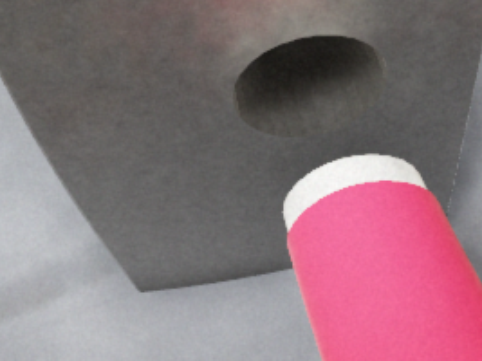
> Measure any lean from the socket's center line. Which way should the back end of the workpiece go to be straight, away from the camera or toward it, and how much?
Away from the camera, 9 degrees.

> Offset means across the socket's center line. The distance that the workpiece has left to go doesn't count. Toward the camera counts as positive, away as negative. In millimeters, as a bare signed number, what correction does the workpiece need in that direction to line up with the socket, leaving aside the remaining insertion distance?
2.2
